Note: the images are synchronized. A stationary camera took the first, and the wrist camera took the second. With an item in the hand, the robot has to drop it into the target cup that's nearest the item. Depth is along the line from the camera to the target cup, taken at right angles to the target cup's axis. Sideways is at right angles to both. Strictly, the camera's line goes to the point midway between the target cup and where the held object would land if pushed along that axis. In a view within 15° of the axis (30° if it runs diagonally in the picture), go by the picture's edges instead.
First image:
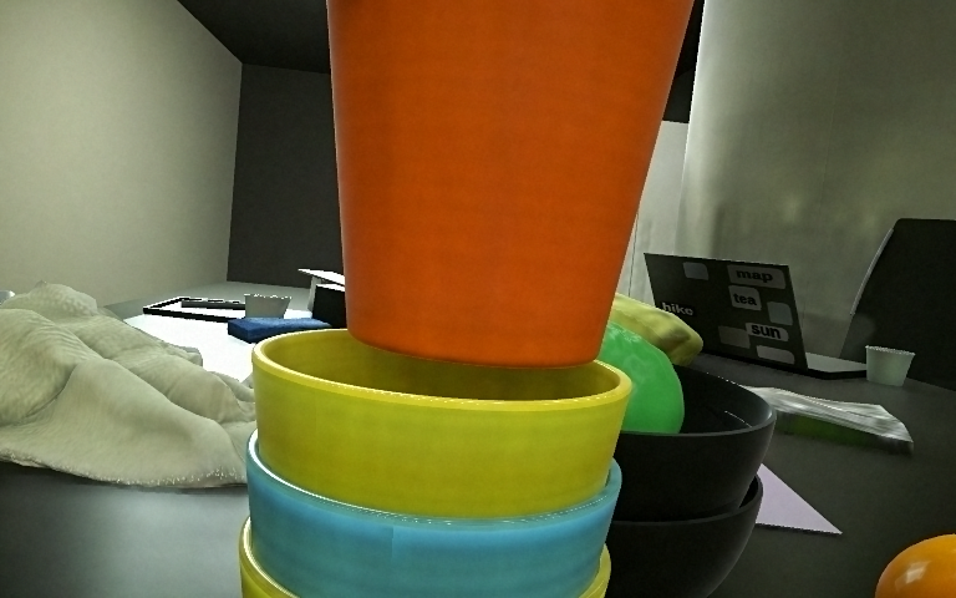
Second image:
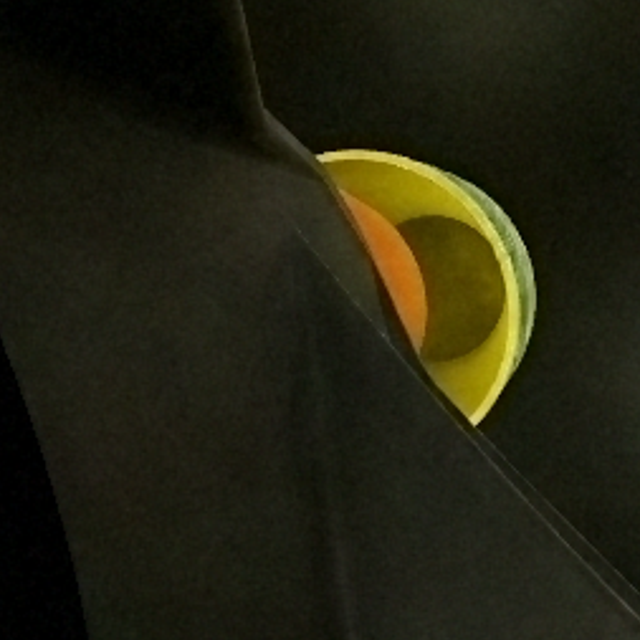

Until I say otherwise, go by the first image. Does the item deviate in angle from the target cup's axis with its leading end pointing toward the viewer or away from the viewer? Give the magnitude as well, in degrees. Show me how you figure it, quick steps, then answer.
Leading end at (472, 345)
50 mm back along its center line: (495, 117)
If it were straight, that would be at (496, 116)
The difference has a component of 0.5 px away from the viewer
At about 0.93 px/mm, that's 0.5 / 0.93 = 0.5 mm
Its back end leans asin(0.5 / 50) = 1° that way, so its leading end points toward the viewer
So: 1° toward
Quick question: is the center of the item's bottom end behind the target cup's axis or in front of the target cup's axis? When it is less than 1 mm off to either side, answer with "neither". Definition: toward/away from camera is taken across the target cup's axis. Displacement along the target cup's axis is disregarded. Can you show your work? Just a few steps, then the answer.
The first image: leading end at (472, 345), target cup at (444, 357)
The second image: leading end at (312, 306), target cup at (347, 315)
Let g be the gap along the axis, d the offset away from the first image's camera, and s the offset to the right in the first image
s ≈ 5.8 mm
In the first image it looks 3.2 mm out along the axis: 0.98 g + 0.18 d = 3.2
In the second image it looks 7.2 mm out along the axis: 0.37 g + 0.9 d + 0.22 s = 7.2
Solving: g = 2.2 mm, d = 5.7 mm
So: behind
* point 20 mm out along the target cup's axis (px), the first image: (454, 264)
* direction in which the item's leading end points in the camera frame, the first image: [-0.10, 0.99, 0.07]
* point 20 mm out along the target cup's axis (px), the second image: (312, 325)
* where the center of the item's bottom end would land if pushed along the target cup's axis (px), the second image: (315, 306)
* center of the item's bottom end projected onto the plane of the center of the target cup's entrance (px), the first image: (471, 355)
